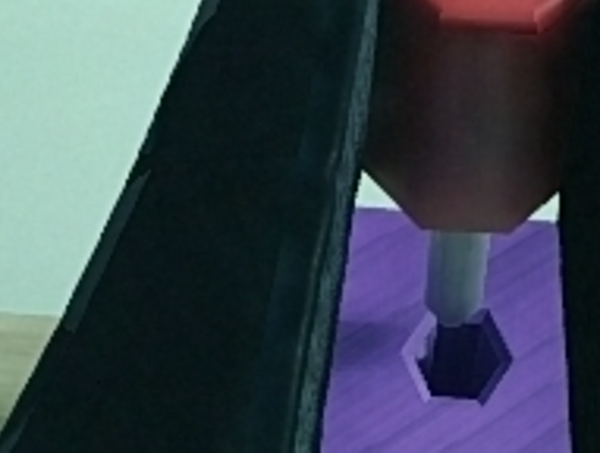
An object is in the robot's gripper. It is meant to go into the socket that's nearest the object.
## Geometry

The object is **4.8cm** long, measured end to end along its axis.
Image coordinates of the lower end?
(451, 314)
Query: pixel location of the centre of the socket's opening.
(457, 355)
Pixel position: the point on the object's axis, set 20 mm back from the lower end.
(465, 176)
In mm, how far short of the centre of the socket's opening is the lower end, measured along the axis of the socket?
3.1 mm
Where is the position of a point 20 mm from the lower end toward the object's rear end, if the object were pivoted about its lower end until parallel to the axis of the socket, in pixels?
(468, 196)
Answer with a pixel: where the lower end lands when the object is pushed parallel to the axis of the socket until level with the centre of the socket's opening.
(449, 330)
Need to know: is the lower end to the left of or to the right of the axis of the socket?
Left
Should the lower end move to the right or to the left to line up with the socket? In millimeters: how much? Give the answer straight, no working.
0.8 mm right
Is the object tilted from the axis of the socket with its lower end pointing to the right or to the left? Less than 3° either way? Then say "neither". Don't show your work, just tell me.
neither
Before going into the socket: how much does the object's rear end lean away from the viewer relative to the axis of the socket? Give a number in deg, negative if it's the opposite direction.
4
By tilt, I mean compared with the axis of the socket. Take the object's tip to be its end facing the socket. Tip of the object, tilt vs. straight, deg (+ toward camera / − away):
4°
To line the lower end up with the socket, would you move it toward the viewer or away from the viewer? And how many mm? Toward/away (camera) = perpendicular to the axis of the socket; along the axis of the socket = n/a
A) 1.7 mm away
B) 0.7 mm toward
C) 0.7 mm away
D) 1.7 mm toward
D
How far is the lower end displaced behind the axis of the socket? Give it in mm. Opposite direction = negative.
1.7
